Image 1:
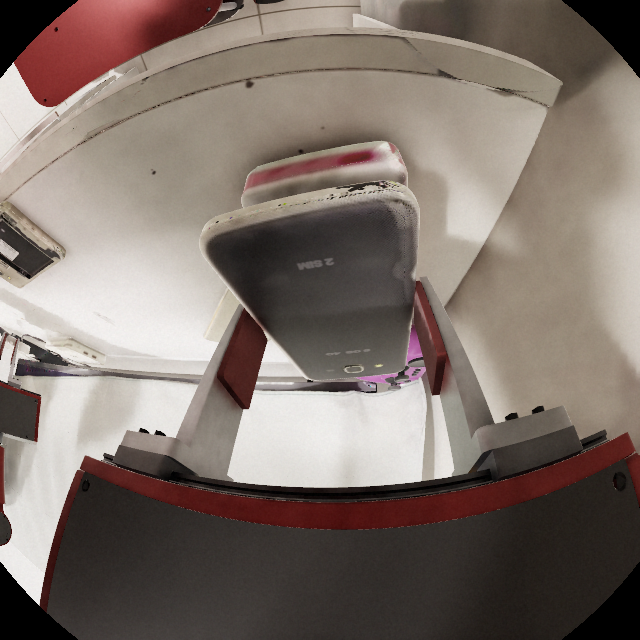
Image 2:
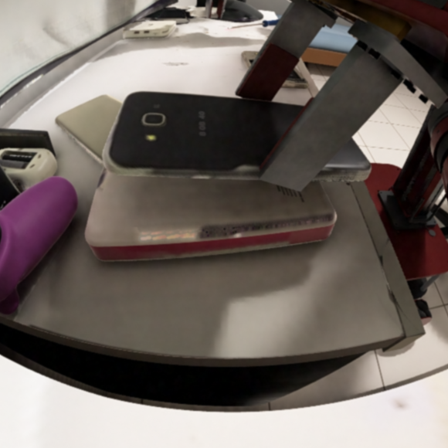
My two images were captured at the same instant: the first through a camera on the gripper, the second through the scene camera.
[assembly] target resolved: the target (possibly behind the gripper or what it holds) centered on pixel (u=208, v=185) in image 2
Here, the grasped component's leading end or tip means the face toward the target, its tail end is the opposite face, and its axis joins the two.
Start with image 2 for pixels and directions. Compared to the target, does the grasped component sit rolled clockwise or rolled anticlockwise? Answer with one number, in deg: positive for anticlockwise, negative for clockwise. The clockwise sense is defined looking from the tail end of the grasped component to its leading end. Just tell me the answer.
-1

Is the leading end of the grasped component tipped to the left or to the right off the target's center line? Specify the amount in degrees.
left, 6°

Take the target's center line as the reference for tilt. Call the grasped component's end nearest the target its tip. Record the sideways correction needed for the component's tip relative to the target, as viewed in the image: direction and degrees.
Right, 6°

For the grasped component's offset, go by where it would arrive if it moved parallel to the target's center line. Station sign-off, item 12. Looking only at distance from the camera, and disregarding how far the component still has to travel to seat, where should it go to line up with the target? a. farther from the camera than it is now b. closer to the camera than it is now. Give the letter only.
b

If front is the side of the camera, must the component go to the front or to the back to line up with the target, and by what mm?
To the front, 7 mm.

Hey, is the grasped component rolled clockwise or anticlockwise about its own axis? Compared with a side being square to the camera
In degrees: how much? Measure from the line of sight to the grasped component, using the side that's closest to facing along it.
anticlockwise, 15°
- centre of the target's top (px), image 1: (348, 281)
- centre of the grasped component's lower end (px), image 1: (337, 316)
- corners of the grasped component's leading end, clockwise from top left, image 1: (192, 221), (415, 174), (404, 362), (306, 371)
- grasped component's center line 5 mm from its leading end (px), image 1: (337, 325)
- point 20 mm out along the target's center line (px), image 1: (350, 311)
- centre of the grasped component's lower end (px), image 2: (241, 137)
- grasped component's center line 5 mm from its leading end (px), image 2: (243, 130)
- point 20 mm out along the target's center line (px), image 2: (208, 160)
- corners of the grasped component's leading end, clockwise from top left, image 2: (127, 100), (328, 117), (372, 182), (99, 175)
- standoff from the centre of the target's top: 32 mm
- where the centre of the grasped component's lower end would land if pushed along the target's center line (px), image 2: (238, 179)
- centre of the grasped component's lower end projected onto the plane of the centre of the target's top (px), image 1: (335, 264)
